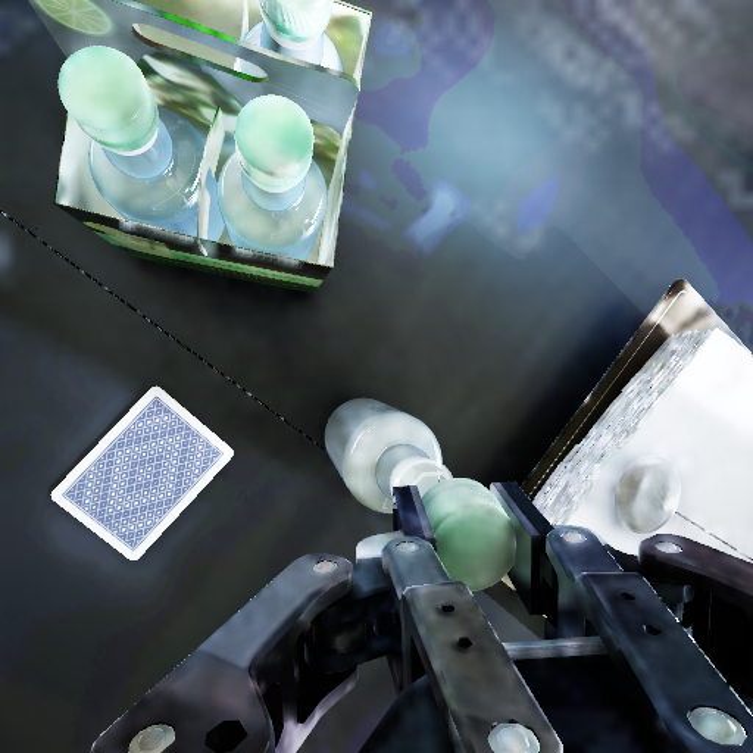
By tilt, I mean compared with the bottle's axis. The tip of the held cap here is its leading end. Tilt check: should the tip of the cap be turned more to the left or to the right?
left
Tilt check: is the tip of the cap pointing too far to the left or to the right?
right
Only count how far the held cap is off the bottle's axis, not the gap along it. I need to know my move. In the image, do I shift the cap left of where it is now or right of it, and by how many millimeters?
Right of it, 3 mm
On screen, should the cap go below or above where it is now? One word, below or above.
below
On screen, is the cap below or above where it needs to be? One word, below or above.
above
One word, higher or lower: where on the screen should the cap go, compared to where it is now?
lower
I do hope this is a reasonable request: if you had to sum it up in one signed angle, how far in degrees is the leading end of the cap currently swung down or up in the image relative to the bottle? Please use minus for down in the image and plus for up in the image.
+8°
